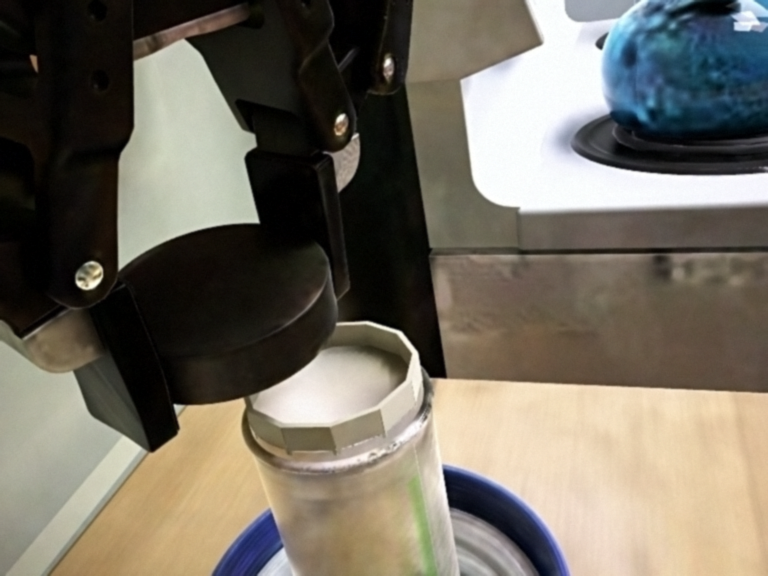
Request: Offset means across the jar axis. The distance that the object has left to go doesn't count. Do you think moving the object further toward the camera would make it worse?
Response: Yes

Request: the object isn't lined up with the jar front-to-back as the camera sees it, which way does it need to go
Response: back, away from the camera

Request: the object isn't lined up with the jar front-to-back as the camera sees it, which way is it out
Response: forward, toward the camera

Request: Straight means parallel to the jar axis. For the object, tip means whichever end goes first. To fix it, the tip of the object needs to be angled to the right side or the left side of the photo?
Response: It needs to be angled to the right side.

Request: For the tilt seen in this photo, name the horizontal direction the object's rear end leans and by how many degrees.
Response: Right, 1.6°

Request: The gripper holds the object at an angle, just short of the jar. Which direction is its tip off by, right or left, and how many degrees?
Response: Left, 1.6 degrees

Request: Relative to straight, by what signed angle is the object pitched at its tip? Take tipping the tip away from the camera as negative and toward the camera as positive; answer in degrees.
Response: -7.7°

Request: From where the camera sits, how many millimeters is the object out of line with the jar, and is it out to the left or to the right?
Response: 20.1 mm, to the left
